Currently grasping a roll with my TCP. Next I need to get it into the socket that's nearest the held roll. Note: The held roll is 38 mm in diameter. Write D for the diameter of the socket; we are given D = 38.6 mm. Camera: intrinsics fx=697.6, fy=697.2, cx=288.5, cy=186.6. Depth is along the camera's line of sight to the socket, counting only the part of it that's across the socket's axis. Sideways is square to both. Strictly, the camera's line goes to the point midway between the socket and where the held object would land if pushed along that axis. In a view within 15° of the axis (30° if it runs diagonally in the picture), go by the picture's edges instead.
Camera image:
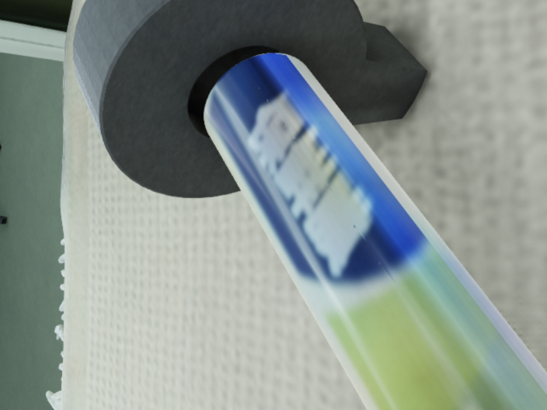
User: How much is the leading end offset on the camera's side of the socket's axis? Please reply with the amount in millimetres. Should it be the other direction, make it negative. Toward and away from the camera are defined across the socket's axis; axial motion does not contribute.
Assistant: 3.1

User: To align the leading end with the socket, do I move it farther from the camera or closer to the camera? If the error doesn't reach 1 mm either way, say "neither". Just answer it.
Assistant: farther

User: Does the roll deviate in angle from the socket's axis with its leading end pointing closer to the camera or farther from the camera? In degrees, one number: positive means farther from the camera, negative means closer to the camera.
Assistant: 1

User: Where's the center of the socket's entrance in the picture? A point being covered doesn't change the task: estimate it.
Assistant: [242, 95]

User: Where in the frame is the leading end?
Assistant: [257, 100]

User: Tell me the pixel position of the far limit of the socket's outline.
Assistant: [264, 127]

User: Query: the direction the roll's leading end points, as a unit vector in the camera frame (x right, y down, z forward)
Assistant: [-0.43, -0.67, 0.61]

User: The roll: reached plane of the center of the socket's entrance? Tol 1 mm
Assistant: no

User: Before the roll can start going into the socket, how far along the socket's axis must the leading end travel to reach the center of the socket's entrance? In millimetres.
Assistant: 8.7 mm

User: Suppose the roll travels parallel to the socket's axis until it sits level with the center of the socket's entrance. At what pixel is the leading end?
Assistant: [246, 84]
